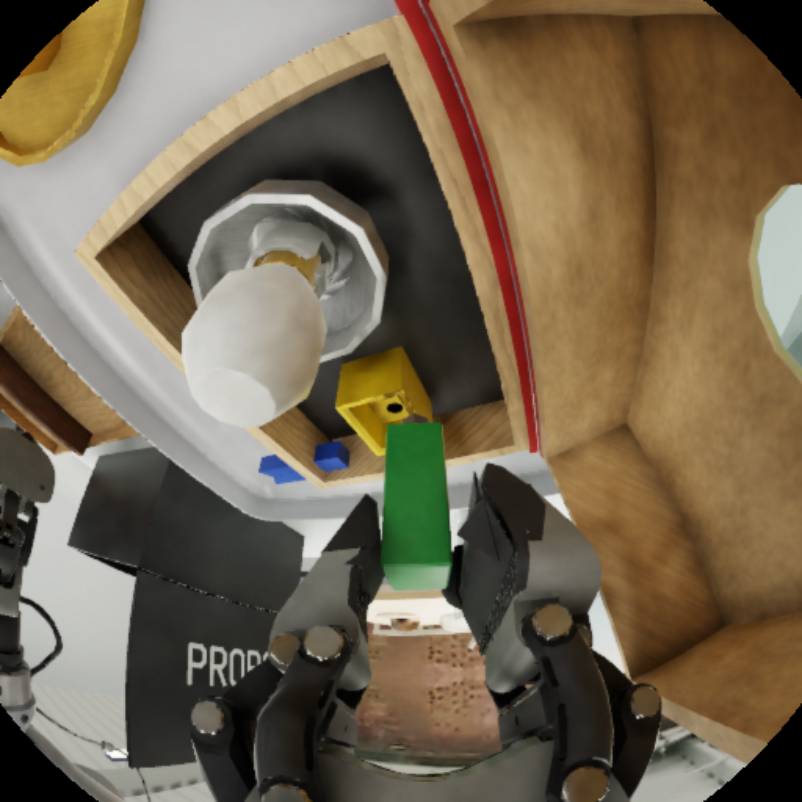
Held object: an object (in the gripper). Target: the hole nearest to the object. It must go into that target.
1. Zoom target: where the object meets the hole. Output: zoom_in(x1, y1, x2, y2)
zoom_in(240, 320, 560, 640)
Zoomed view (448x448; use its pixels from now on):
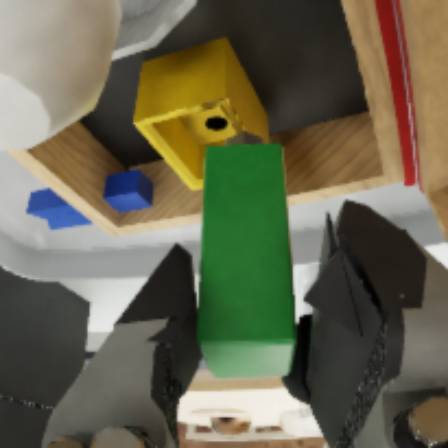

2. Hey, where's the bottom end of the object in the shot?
(245, 156)

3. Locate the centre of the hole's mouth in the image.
(206, 150)

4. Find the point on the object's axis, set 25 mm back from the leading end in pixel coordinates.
(247, 237)

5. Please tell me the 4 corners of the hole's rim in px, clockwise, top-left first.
(144, 126), (221, 106), (262, 172), (195, 186)

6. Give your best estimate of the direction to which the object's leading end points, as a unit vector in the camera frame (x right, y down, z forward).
[0.01, -0.72, 0.69]

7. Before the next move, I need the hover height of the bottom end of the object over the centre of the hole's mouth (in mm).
5.0

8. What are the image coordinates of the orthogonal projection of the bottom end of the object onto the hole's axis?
(206, 165)

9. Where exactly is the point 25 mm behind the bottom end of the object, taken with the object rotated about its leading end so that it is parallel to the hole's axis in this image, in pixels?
(247, 240)

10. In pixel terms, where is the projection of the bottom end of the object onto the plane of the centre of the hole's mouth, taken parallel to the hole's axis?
(244, 141)

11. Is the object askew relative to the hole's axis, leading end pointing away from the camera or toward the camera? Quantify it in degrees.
4° away

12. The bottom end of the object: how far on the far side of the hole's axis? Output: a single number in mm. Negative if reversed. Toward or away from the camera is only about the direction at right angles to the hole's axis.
-4.3

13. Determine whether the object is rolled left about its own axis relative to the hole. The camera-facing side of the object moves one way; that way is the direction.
no

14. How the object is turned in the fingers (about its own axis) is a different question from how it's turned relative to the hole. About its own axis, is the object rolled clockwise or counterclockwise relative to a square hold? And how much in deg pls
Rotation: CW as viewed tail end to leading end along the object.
2° counterclockwise
